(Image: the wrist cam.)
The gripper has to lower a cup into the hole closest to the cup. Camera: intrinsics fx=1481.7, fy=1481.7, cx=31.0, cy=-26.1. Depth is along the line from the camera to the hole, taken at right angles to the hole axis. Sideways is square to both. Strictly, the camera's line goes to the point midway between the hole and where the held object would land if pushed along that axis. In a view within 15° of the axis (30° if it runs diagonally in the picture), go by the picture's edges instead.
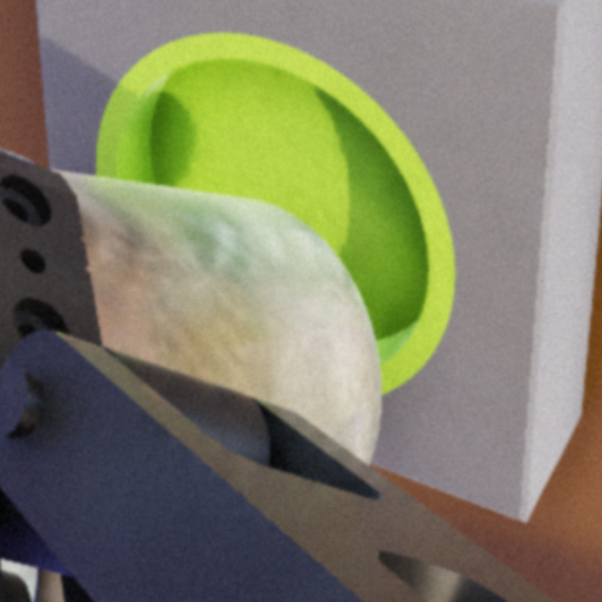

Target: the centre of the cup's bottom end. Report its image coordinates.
[255, 366]
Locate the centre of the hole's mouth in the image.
[262, 225]
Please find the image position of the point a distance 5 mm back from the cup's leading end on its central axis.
[234, 371]
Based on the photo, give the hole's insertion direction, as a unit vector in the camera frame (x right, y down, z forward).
[0.57, -0.37, 0.73]
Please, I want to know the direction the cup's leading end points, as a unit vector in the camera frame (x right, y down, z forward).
[0.75, 0.01, 0.66]
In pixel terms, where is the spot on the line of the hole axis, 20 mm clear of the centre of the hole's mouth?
[202, 290]
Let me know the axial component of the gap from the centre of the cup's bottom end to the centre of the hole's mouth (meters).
0.0154 m
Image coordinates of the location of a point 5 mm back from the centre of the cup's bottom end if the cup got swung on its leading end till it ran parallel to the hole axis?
[240, 384]
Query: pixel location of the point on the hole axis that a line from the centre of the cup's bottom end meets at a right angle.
[216, 274]
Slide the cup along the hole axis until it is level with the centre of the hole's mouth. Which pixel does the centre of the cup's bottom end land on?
[299, 313]
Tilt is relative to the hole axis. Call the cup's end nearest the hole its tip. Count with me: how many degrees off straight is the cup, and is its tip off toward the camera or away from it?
9 degrees, away from the camera.
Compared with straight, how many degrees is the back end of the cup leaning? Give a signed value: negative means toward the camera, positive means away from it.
-9°
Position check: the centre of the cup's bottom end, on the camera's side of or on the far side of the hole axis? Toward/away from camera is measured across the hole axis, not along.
Far side
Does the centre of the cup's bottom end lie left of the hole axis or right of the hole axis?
Right
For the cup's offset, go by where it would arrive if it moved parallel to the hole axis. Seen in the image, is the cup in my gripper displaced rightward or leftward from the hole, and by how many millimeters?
Rightward, 13.5 mm
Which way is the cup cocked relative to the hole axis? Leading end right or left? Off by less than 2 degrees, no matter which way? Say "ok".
Right
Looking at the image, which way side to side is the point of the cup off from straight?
Right
